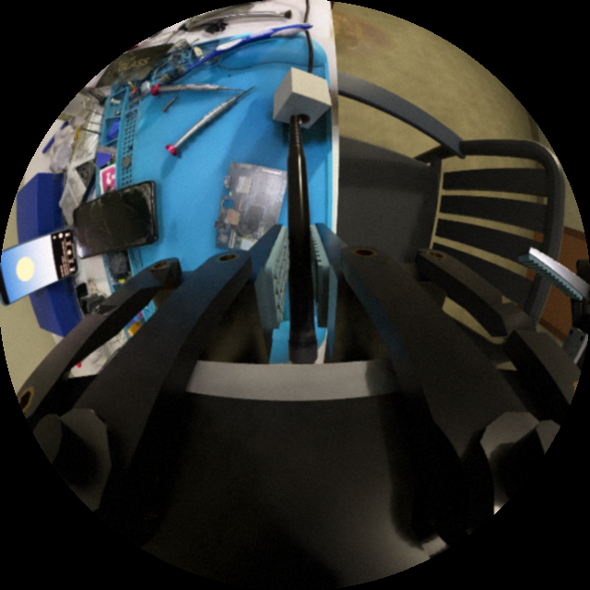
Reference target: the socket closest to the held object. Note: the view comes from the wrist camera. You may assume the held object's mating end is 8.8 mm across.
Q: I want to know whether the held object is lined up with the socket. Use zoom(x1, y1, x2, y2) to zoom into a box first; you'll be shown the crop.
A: zoom(230, 80, 330, 180)
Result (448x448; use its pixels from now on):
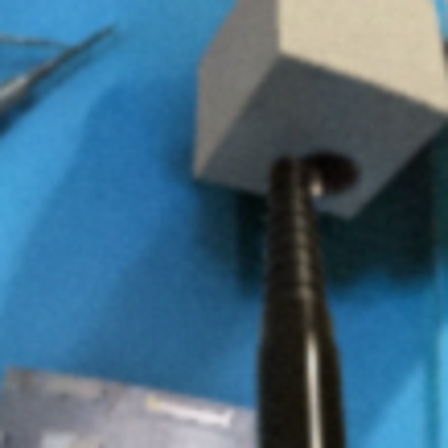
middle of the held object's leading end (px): [288, 165]
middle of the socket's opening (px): [324, 174]
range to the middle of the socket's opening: 17.6 cm
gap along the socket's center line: 4 mm
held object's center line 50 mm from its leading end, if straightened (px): [295, 407]
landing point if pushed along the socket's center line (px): [287, 151]
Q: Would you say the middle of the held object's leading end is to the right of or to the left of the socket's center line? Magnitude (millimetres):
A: left, 6 mm
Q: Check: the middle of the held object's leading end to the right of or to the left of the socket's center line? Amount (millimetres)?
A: left, 6 mm
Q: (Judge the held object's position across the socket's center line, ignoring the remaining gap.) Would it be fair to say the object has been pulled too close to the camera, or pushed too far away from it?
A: pulled
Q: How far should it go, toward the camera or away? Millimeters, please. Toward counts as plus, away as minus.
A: -6 mm
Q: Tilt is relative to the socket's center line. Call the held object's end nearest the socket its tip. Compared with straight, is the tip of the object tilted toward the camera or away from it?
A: The tip is tilted 4° away from the camera.
